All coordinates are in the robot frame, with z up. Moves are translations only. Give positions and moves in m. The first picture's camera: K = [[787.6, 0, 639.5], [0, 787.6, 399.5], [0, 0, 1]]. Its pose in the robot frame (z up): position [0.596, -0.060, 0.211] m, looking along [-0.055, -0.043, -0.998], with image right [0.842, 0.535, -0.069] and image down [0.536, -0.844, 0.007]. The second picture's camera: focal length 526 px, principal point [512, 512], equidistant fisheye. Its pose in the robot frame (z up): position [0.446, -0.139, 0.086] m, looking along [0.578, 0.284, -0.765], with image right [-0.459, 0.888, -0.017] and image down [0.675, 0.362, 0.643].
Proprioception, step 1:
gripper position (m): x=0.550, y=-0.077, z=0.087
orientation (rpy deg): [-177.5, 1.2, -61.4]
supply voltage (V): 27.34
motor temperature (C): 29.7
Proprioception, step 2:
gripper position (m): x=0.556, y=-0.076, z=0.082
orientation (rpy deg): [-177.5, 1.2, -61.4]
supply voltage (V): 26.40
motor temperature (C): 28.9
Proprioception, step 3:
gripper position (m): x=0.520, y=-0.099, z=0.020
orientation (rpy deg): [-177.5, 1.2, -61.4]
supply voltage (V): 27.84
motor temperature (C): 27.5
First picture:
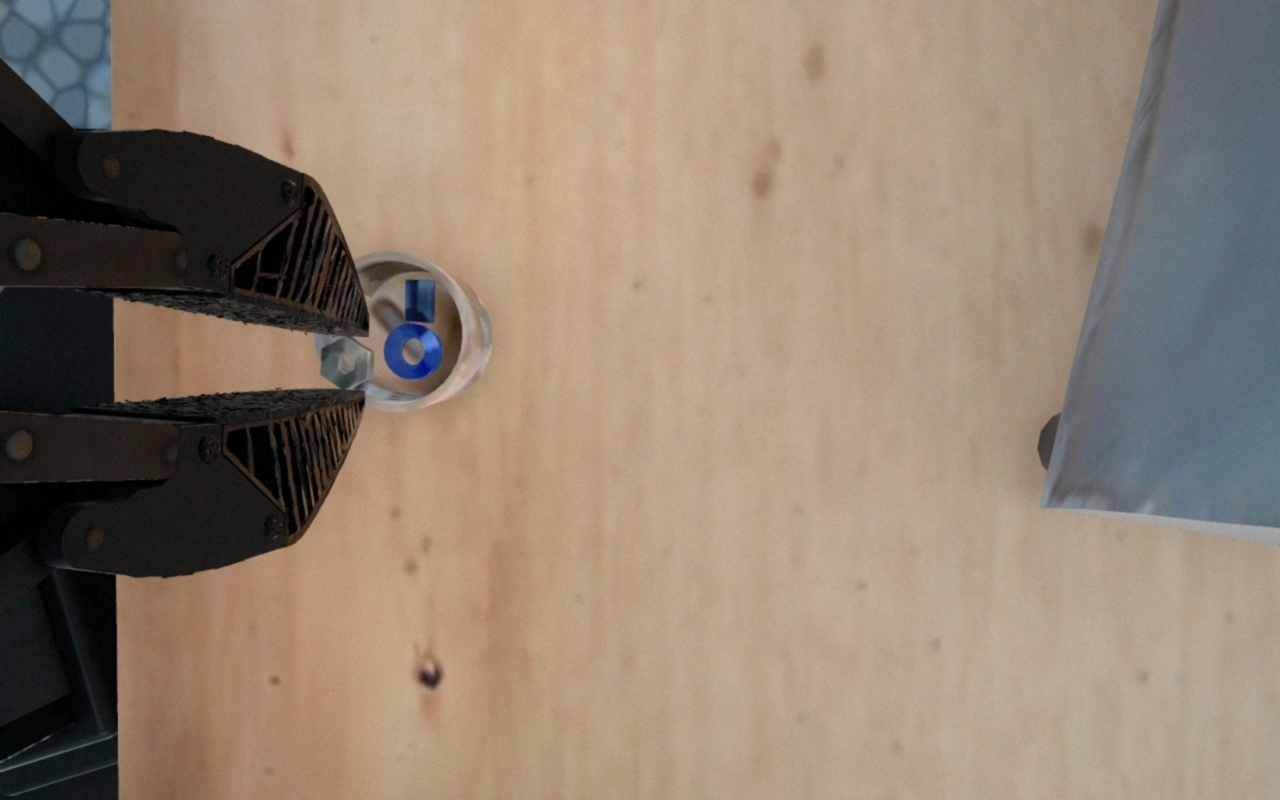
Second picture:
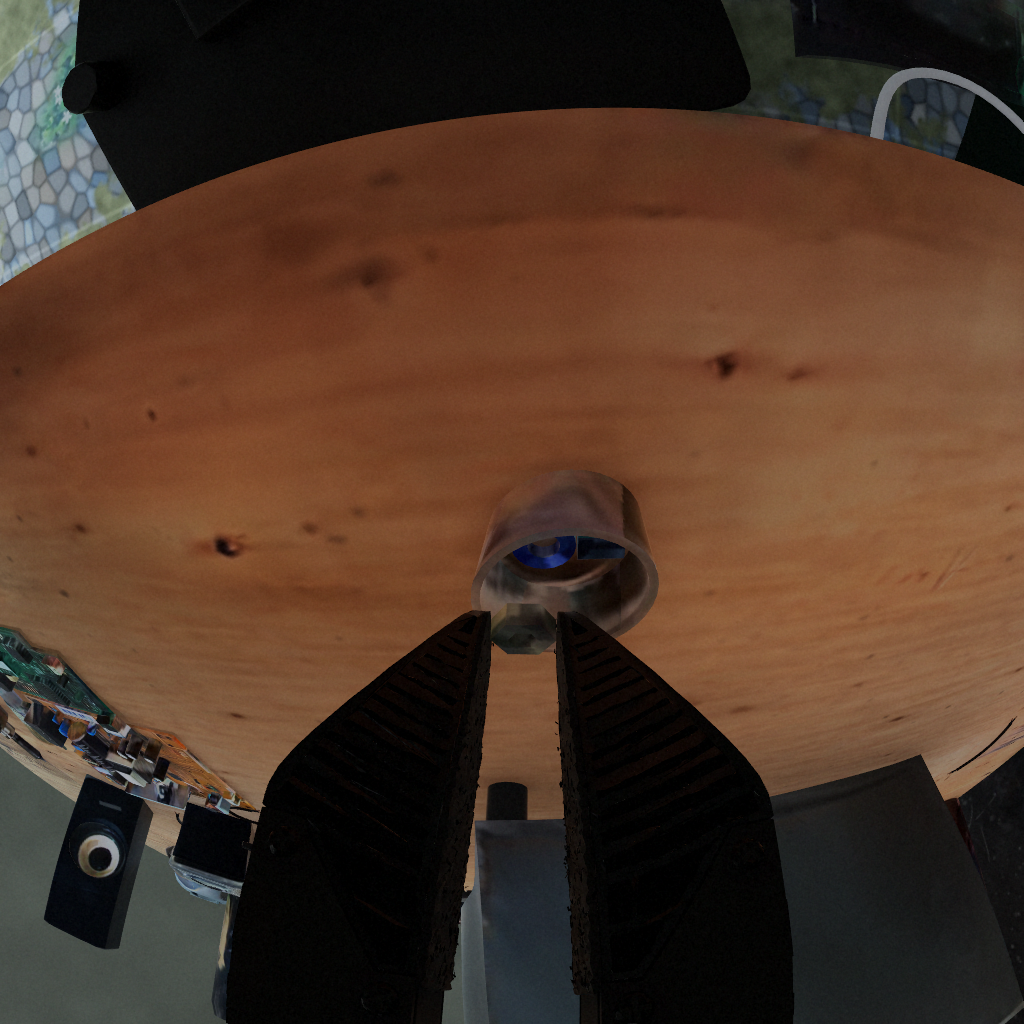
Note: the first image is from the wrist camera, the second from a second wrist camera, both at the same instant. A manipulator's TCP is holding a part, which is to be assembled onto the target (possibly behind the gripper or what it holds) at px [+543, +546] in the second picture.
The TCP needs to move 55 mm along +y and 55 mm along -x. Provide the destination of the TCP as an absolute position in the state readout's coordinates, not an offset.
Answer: x=0.465, y=-0.044, z=0.020
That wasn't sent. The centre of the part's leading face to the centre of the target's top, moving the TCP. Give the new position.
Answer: x=0.522, y=-0.092, z=-0.007
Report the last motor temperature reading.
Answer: 27.5 C
